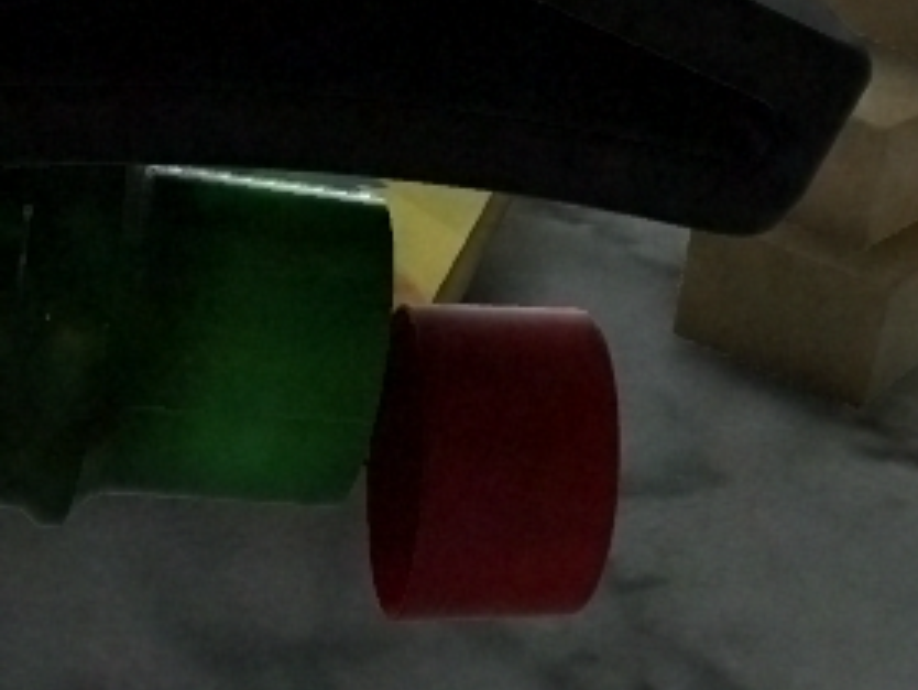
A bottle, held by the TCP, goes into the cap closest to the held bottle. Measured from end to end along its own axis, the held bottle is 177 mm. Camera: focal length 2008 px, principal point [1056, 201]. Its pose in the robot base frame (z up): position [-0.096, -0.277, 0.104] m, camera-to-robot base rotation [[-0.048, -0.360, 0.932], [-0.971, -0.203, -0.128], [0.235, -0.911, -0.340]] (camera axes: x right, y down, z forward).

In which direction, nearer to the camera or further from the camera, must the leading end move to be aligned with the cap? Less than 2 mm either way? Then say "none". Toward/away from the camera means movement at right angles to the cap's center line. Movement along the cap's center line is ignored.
Further

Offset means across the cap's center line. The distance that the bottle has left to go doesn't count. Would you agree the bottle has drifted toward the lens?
Yes

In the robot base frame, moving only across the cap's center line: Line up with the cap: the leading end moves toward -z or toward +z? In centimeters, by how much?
0.96 cm -z

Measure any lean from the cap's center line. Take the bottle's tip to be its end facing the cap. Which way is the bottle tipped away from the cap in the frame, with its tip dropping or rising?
dropping

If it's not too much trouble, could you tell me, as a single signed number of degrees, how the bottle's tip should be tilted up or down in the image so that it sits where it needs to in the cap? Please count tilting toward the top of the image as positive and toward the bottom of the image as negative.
+5°

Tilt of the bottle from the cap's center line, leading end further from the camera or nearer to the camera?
Further

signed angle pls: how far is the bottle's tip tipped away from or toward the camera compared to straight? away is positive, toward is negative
+3°

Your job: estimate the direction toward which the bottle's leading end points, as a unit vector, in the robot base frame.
[0.37, -0.92, -0.10]

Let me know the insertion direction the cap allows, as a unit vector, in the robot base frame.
[0.37, -0.93, 0.00]
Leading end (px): [353, 349]
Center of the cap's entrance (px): [394, 461]
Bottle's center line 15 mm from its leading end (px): [122, 326]
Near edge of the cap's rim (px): [424, 465]
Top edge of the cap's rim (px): [400, 307]
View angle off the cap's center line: 80°
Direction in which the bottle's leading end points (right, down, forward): [0.86, 0.14, 0.50]
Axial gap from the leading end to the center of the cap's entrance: 0.41 cm
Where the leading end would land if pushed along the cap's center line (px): [412, 350]
